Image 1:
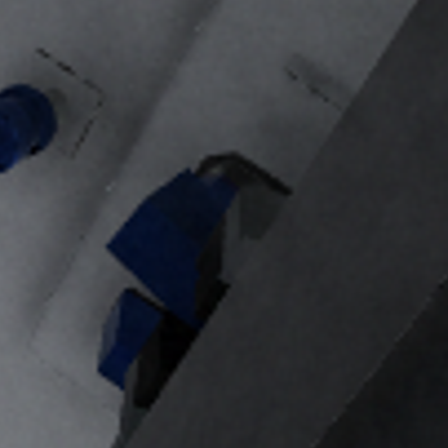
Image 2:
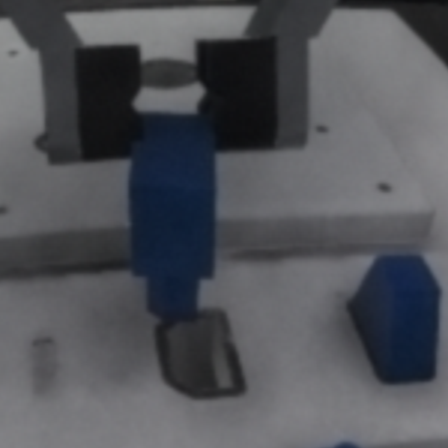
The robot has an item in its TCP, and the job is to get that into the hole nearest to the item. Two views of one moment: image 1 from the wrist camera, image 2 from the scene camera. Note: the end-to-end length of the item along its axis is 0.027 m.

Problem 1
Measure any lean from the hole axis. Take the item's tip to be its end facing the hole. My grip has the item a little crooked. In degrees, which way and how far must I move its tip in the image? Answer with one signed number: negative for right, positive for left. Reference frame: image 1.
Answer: 2°
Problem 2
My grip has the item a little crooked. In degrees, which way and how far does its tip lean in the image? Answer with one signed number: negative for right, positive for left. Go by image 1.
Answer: -2°
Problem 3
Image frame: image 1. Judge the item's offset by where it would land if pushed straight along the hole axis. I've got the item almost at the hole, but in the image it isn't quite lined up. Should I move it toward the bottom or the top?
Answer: bottom
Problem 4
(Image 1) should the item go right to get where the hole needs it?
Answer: no
